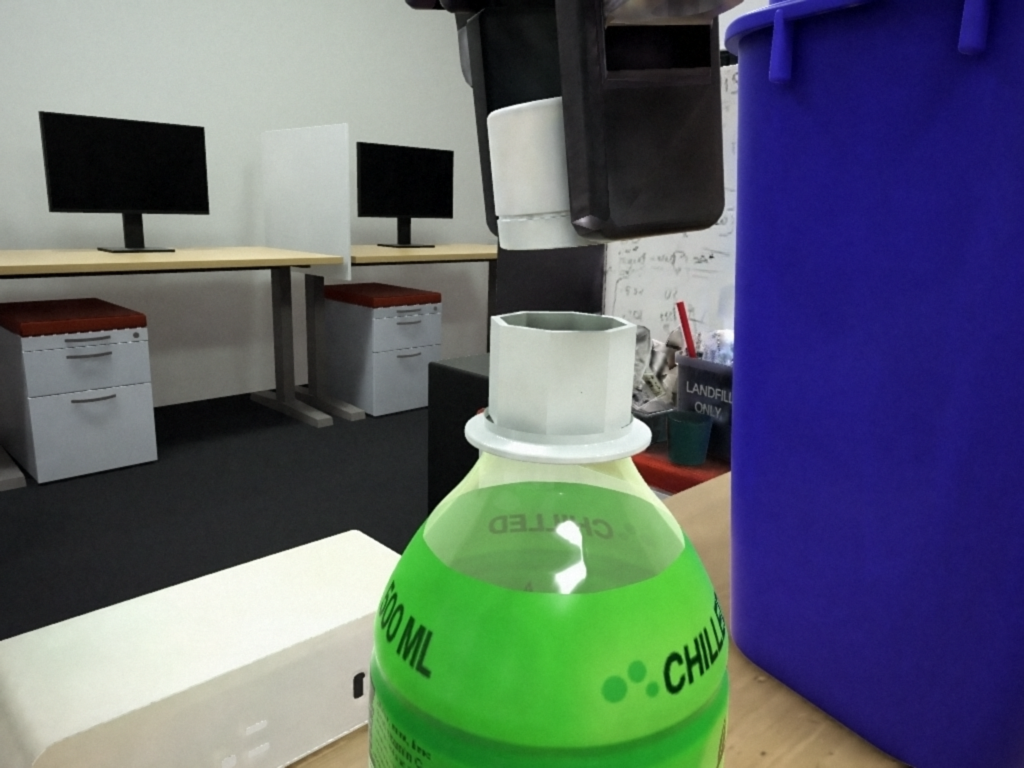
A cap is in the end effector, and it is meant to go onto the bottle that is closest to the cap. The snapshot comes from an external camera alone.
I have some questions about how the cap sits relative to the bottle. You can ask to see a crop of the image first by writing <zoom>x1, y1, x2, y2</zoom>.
<zoom>420, 130, 790, 500</zoom>
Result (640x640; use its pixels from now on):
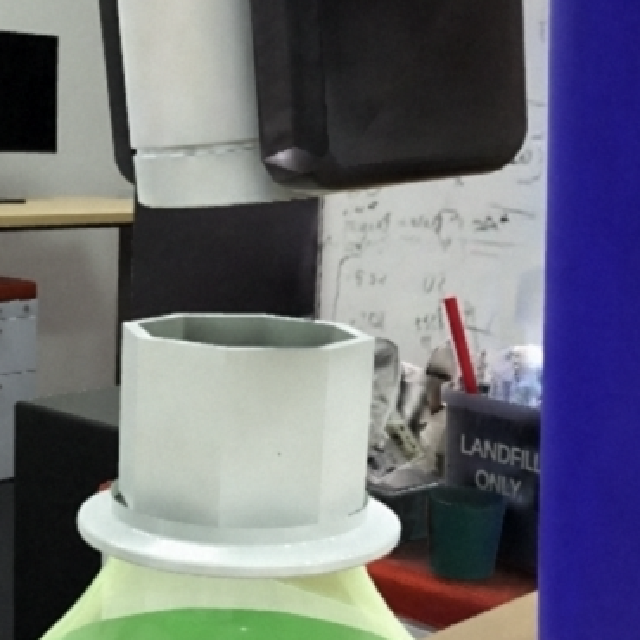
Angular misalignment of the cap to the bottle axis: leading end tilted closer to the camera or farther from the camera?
Farther
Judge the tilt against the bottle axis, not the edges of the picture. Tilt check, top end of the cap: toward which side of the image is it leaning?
Left
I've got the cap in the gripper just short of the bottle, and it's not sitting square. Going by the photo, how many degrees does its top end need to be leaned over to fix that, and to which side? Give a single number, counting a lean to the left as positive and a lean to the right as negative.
-7.7°
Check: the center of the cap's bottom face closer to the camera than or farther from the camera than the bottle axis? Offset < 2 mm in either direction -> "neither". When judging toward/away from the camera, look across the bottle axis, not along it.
neither
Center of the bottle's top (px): (246, 330)
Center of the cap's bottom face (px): (295, 186)
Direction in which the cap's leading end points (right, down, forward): [0.11, 0.96, 0.25]
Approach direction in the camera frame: [-0.03, 0.97, 0.23]
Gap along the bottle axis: 13.9 mm
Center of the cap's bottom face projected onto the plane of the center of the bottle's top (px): (288, 333)
